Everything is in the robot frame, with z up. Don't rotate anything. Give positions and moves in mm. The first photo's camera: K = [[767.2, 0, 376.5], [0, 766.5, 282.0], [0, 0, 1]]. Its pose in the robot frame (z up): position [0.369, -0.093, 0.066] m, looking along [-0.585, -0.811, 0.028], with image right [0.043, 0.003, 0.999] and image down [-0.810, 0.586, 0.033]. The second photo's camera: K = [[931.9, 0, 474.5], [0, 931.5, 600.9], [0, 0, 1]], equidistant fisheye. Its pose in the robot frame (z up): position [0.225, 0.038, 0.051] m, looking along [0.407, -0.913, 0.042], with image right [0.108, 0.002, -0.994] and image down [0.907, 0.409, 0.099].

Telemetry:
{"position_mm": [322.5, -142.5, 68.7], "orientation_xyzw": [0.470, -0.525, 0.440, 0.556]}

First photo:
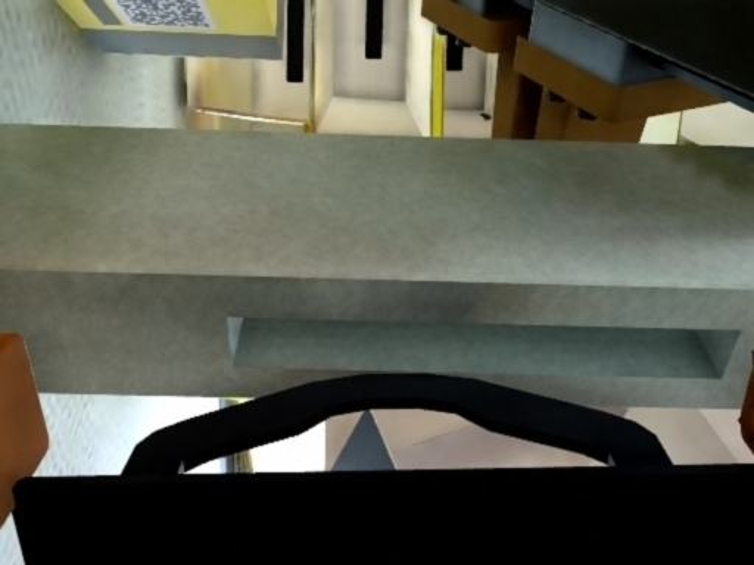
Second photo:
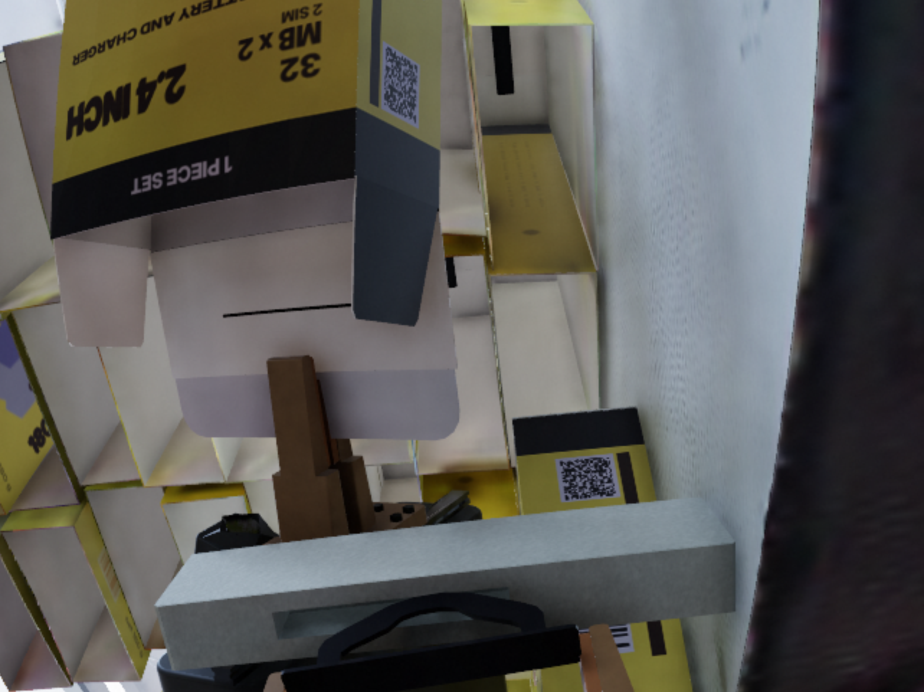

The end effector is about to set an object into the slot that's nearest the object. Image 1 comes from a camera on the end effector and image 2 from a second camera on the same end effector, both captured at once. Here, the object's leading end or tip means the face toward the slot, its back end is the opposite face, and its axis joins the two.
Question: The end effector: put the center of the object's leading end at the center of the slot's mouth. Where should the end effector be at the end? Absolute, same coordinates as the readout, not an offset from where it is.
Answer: [326.3, -143.7, 78.5]

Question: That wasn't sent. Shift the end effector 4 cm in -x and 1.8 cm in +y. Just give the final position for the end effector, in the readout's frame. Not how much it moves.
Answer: [282.5, -124.5, 68.7]
